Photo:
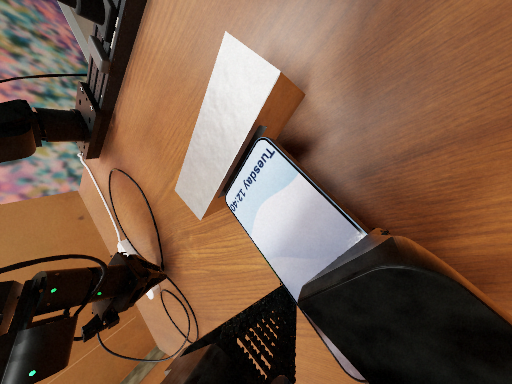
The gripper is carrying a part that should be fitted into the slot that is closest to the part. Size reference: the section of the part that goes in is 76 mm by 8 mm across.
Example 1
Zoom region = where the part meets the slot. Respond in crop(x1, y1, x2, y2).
crop(140, 50, 360, 270)
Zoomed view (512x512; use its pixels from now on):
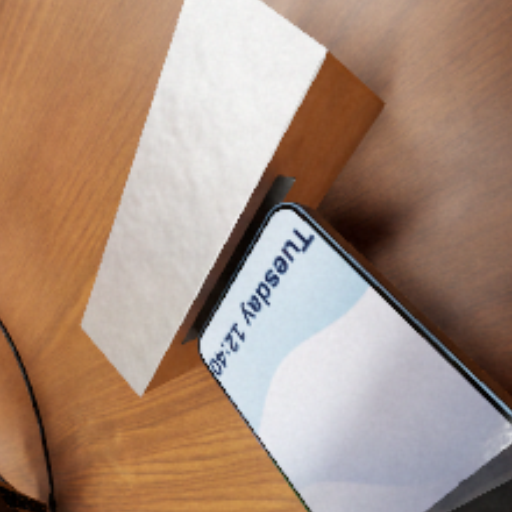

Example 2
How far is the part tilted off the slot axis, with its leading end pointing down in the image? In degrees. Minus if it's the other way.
-5

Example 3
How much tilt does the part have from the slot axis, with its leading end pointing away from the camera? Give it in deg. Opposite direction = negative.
+9

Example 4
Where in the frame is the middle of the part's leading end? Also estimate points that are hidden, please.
(236, 279)

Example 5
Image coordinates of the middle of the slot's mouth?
(231, 271)

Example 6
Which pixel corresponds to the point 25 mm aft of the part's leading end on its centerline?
(276, 327)

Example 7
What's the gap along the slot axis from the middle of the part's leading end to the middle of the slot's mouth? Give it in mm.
4.5 mm

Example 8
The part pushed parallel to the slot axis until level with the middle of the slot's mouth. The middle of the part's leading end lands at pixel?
(228, 271)

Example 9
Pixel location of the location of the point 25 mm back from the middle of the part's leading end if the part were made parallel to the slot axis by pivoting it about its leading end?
(283, 325)
